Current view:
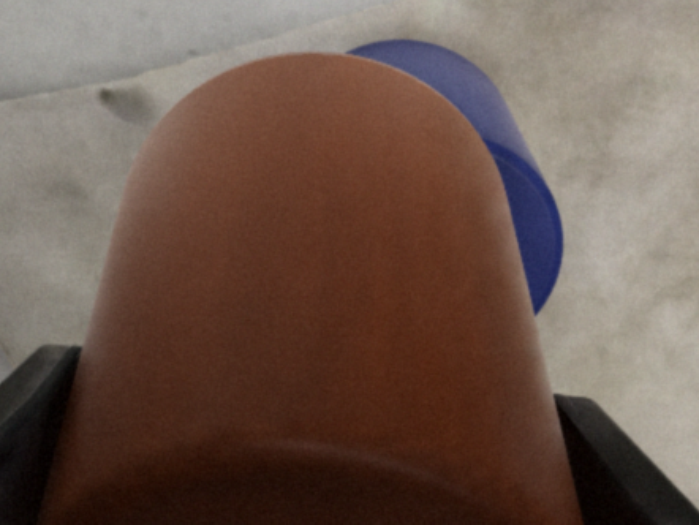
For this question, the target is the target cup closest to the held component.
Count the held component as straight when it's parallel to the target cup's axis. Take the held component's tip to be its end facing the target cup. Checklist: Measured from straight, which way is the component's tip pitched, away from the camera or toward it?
The tip is pitched 6° toward the camera.

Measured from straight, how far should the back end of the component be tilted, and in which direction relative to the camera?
6°, toward the camera

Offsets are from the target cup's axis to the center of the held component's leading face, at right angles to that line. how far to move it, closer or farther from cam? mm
farther, 12.8 mm

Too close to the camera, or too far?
Too close.

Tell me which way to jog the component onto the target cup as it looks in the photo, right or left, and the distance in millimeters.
Right, 25.1 millimeters

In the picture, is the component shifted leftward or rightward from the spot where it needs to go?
It's shifted leftward.
